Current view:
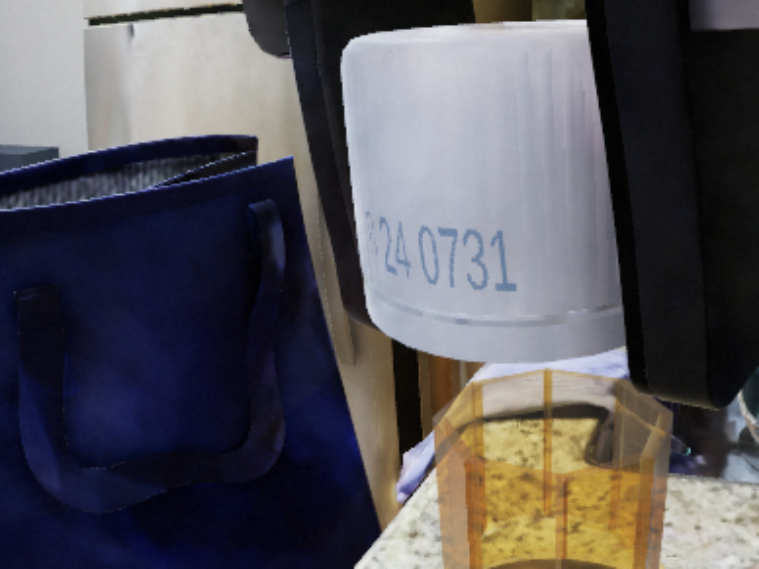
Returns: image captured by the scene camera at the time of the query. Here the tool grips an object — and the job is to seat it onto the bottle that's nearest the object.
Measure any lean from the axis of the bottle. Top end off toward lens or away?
toward
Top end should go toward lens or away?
away
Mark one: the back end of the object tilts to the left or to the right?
left
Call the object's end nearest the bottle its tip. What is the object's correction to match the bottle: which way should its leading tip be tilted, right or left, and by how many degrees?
Left, 3 degrees
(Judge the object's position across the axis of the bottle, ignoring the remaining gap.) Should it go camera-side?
No.
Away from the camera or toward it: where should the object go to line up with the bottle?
Away from it
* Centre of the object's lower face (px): [527, 289]
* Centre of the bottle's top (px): [554, 416]
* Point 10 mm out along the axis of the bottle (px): [555, 330]
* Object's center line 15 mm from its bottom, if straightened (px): [529, 132]
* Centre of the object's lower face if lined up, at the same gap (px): [556, 278]
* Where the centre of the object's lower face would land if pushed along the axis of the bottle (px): [527, 432]
